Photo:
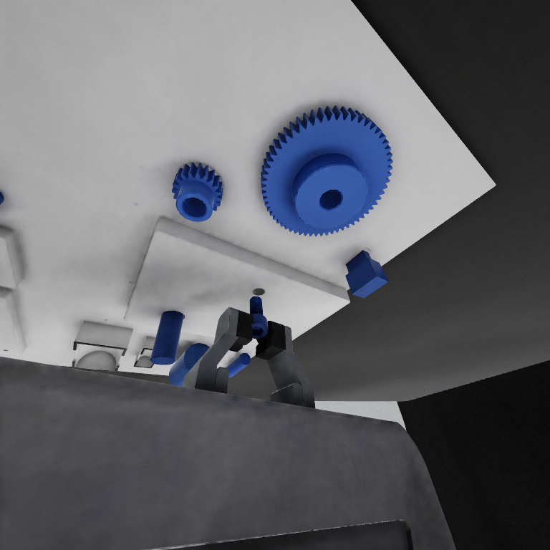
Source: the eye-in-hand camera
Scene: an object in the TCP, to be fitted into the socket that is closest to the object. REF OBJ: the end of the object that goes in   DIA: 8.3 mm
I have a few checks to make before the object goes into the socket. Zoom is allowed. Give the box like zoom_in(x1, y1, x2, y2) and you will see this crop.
zoom_in(210, 260, 310, 360)
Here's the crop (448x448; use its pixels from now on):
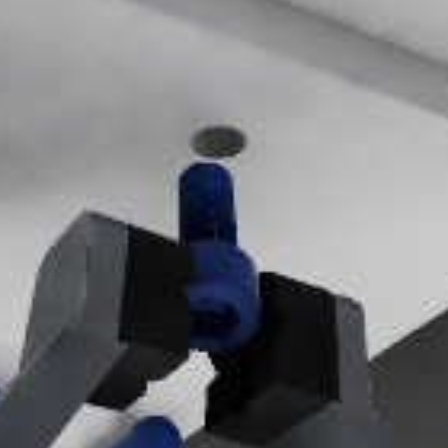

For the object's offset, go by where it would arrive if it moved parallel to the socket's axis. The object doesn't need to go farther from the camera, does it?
Yes, it does.

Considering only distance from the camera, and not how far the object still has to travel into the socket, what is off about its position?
It is too close to the camera

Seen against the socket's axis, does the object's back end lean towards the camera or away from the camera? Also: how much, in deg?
Towards, 18.1 degrees

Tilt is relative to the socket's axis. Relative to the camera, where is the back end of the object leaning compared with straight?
Toward the camera

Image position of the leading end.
[205, 181]

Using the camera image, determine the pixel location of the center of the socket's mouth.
[218, 143]

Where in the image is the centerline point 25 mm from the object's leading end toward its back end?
[209, 299]

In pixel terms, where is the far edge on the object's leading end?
[206, 202]

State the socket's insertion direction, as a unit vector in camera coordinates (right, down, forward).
[-0.08, -0.77, 0.64]

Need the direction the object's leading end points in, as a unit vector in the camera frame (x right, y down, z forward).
[-0.09, -0.53, 0.84]

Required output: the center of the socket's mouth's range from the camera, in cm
17.0 cm

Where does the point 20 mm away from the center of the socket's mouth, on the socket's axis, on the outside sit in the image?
[224, 251]

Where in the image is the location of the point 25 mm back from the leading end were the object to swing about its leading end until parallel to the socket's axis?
[211, 334]

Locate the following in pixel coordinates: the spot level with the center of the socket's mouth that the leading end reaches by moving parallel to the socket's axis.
[203, 124]
